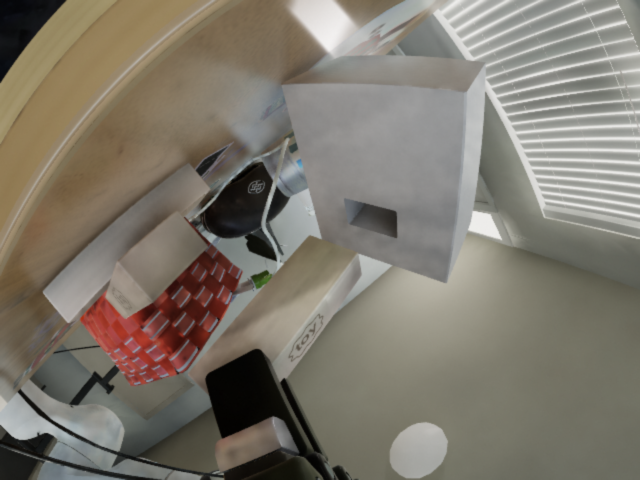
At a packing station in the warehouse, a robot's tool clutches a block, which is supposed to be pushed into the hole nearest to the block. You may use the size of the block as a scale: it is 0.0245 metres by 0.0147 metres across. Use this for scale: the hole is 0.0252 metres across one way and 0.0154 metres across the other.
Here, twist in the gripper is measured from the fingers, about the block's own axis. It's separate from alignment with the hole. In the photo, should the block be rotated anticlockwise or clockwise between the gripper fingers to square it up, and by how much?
It should be rotated 5° anticlockwise between the fingers.

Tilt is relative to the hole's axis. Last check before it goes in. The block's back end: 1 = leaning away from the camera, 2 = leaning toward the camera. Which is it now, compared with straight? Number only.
1

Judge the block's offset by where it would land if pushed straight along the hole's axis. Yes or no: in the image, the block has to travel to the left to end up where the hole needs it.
No

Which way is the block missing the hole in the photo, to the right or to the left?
It's missing it to the left.

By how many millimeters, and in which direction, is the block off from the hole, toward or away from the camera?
9.0 mm away from the camera

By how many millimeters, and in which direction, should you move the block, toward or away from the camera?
9.0 mm toward the camera
